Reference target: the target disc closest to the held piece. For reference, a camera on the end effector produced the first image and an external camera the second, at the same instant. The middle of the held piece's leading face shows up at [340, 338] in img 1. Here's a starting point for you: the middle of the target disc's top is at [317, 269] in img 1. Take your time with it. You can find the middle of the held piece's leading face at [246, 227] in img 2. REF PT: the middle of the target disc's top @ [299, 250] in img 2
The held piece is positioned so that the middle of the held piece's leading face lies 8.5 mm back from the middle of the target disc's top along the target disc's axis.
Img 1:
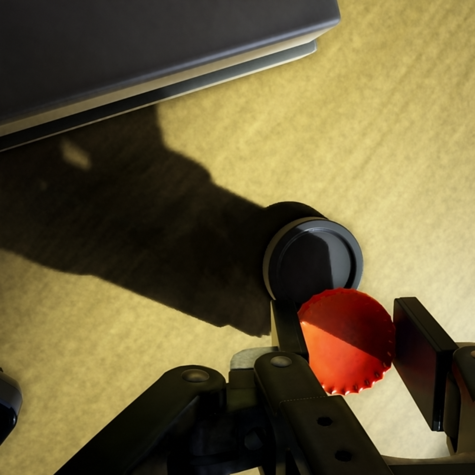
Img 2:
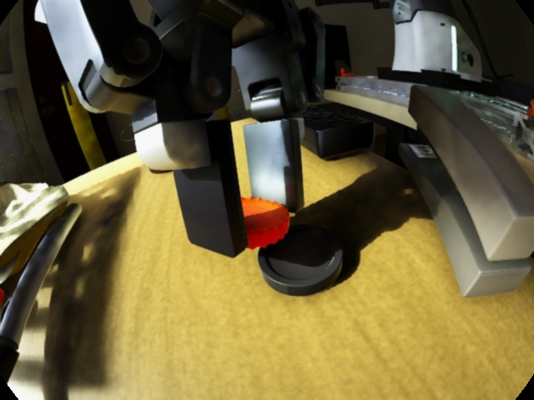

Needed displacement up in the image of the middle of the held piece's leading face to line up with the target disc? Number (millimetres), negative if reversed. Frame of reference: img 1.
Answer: +20

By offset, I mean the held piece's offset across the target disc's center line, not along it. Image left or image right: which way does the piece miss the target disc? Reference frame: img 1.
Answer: Image right

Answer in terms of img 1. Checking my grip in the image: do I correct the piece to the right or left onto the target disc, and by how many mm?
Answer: Left, 4 mm

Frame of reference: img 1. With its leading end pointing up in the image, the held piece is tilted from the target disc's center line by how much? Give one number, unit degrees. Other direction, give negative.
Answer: -2

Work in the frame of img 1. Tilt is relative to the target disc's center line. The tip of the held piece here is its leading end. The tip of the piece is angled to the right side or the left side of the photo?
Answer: It is angled to the right side.

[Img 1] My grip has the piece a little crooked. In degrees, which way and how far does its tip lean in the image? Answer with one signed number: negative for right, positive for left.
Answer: -13°

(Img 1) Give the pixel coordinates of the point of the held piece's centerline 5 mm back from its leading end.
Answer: [343, 343]

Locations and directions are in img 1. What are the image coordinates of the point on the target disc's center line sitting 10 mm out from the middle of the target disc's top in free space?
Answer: [330, 277]

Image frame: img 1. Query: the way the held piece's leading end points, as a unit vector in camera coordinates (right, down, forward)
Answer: [-0.02, -0.13, 0.99]

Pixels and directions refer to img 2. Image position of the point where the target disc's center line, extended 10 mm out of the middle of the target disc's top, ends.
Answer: [297, 230]

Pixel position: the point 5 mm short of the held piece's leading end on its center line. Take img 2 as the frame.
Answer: [246, 215]

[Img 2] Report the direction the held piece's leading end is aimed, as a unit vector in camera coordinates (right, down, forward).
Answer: [0.01, 0.93, 0.38]

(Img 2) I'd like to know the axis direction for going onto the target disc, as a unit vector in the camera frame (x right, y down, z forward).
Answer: [0.16, 0.83, 0.53]

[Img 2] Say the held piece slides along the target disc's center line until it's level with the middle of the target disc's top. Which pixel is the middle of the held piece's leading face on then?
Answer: [251, 243]

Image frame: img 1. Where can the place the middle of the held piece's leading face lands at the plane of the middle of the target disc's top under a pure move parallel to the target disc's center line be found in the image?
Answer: [328, 329]

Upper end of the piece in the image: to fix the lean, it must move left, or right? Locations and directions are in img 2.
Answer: left
